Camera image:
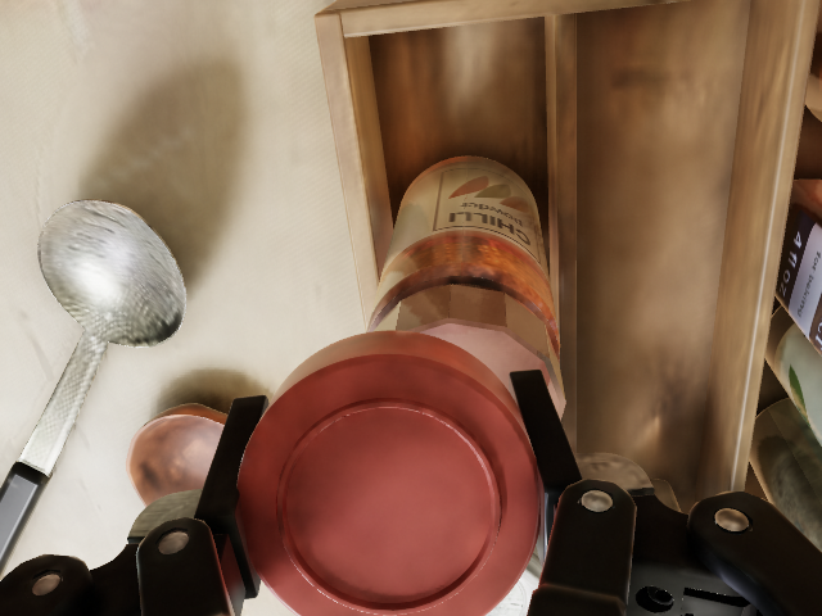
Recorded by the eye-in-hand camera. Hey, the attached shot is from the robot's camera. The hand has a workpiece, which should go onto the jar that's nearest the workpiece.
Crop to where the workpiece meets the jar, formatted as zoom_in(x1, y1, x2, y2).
zoom_in(170, 116, 670, 616)
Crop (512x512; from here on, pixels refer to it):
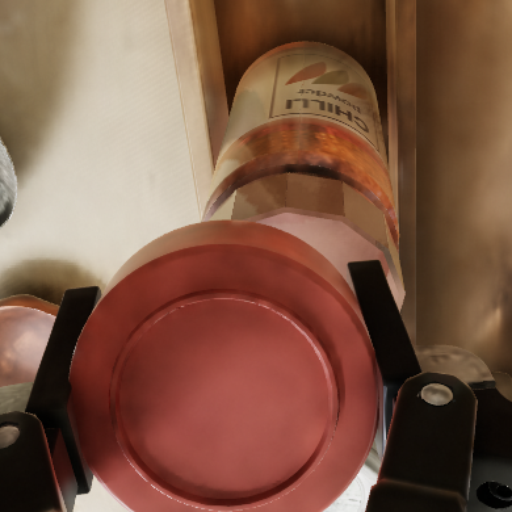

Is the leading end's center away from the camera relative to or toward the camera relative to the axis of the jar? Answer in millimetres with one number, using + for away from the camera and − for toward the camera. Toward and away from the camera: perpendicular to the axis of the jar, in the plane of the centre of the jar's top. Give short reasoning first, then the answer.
Leading end at (228,358), jar at (295,299)
Gap along the axis ≈ 26.6 mm
Pushed straight on, it lands at (240,280)
Its miss has a component of 13.1 px toward the camera
Scale that way ≈ 3.47 px/mm
Offset = 13.1 / 3.47 = 3.8 mm
=> -3.8

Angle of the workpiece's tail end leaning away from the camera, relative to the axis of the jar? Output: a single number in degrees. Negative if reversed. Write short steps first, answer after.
If it were straight, the workpiece would be seen about 42° from end-on
It's seen about 21° from end-on
Its tail end leans 42 - 21 = 21° toward the camera, so its leading end points away from the camera
=> -21

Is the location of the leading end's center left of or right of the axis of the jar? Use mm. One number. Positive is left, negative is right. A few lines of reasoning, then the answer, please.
Leading end at (228,358), jar at (295,299)
Gap along the axis ≈ 26.6 mm
Pushed straight on, it lands at (240,280)
Its miss has a component of 56.7 px left
Scale that way ≈ 4.31 px/mm
Offset = 56.7 / 4.31 = 13.2 mm
=> 13.2
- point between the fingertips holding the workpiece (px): (226,301)
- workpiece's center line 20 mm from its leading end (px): (224,400)
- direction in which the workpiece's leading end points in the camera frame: [0.01, -0.14, 0.99]
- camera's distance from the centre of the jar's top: 17.1 cm
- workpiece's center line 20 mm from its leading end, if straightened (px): (216,436)
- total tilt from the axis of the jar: 22°
